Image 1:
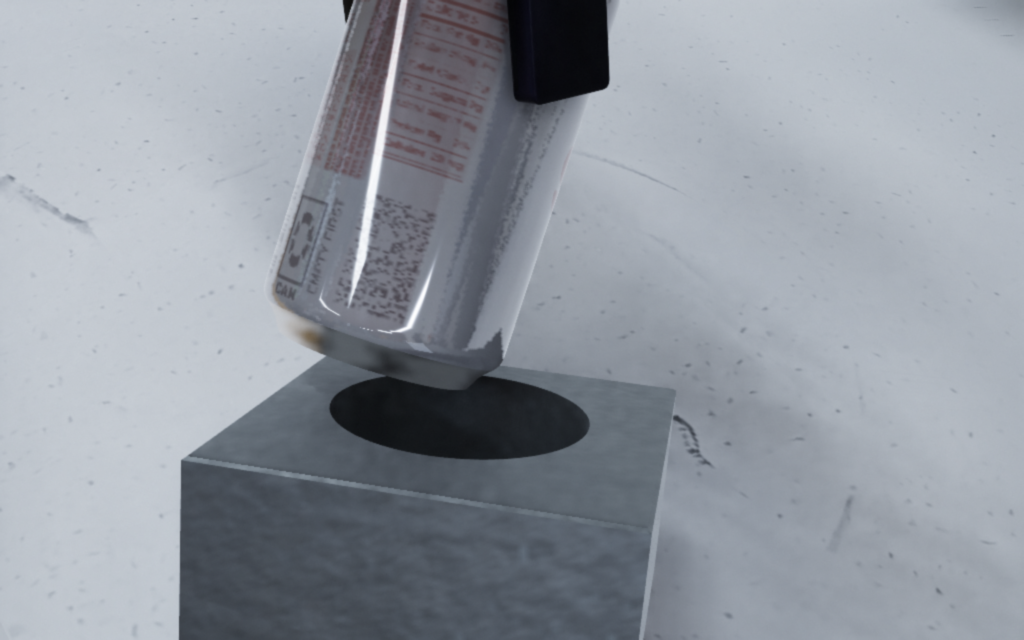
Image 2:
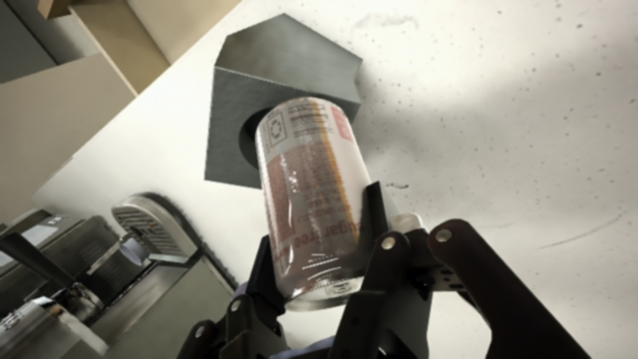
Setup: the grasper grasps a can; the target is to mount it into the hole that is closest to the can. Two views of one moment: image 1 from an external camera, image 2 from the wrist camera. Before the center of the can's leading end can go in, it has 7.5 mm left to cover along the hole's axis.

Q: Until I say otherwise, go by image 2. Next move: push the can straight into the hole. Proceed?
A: Not yet. Tilt the can's rear end 10° to the left and 14° nearer to the camera, pivoting on its leading end. Shift the can 12 mm to the left and 21 mm further from the camera. Then push it straight in.
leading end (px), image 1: x=373, y=359
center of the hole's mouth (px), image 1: x=460, y=411
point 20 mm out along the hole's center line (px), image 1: x=467, y=326
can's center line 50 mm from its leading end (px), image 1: x=439, y=154
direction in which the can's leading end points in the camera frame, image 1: [-0.31, 0.95, 0.05]
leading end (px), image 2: x=300, y=124
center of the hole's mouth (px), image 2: x=282, y=144
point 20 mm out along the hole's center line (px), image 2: x=281, y=163
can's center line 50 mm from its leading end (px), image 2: x=317, y=192
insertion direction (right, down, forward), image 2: [-0.07, -0.68, 0.73]
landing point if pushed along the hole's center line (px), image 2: x=299, y=118
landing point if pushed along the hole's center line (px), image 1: x=371, y=389
